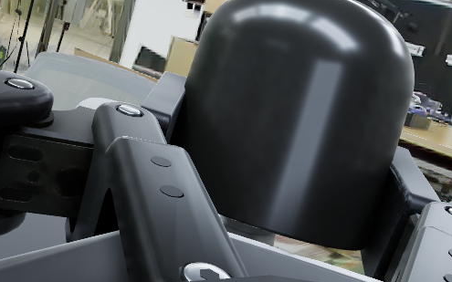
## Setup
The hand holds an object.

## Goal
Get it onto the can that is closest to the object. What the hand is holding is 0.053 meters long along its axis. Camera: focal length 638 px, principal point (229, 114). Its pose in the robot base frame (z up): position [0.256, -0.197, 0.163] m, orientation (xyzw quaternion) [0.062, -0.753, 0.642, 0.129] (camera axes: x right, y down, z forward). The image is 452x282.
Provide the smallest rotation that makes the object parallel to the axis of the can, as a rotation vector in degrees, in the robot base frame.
[-7, 2, 0]
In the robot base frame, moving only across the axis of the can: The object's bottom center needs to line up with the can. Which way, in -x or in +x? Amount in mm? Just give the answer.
+x, 2 mm
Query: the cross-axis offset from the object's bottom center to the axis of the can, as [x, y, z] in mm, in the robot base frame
[2.0, -3.3, 0.0]
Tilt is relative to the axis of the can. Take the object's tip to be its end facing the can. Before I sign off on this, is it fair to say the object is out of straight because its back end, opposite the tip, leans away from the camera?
Yes
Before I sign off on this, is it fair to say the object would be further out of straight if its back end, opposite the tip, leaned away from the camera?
Yes
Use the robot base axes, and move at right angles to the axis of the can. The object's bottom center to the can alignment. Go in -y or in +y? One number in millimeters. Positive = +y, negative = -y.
-3
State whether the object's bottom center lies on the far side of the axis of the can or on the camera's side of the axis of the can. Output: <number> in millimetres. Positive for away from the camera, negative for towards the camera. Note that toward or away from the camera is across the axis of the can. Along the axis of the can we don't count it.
-3
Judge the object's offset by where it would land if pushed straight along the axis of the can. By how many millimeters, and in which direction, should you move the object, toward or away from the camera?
3 mm away from the camera
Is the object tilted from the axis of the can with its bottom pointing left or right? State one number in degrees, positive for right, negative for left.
-1
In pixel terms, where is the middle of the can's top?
(243, 222)
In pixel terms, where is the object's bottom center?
(258, 209)
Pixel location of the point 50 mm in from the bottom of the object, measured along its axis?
(322, 11)
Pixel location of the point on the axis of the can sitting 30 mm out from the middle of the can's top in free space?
(278, 106)
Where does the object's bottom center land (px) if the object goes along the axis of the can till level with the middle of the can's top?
(253, 229)
